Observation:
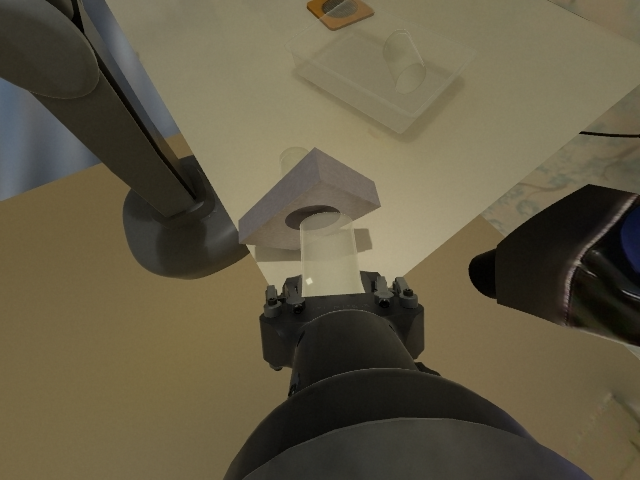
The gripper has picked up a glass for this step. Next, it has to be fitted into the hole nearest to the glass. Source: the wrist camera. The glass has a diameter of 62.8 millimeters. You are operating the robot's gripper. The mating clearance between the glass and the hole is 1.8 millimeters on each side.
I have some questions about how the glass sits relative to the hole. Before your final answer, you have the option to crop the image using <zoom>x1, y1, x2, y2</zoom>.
<zoom>220, 170, 380, 330</zoom>
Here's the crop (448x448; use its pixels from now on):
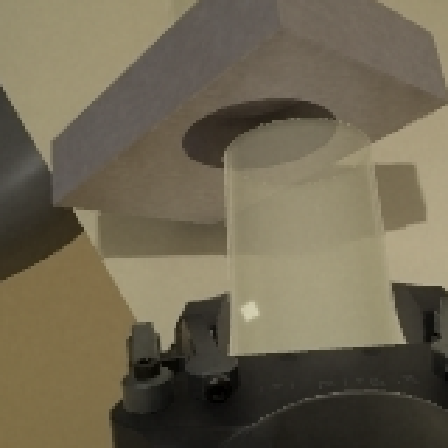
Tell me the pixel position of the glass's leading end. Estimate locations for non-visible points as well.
(297, 155)
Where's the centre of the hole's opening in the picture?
(260, 138)
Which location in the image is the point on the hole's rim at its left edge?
(183, 150)
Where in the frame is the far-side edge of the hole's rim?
(267, 167)
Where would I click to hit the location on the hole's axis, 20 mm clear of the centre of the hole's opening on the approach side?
(267, 181)
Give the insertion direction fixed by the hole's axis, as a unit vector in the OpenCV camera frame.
[-0.15, -0.93, 0.33]
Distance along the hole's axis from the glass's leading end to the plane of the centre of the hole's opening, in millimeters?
9.5 mm
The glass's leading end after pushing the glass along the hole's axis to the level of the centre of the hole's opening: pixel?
(294, 135)
